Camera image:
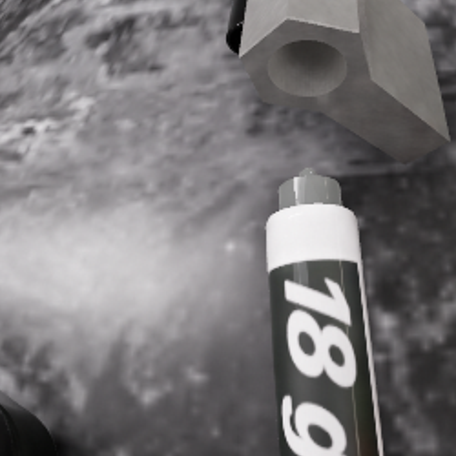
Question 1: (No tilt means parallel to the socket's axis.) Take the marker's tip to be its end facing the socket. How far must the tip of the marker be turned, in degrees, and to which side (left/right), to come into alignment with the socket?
4 degrees, right
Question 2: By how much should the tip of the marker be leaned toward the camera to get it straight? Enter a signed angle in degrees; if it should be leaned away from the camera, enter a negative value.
-8°
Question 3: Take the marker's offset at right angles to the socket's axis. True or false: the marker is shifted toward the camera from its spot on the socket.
False
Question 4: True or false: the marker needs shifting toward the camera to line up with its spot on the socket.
True
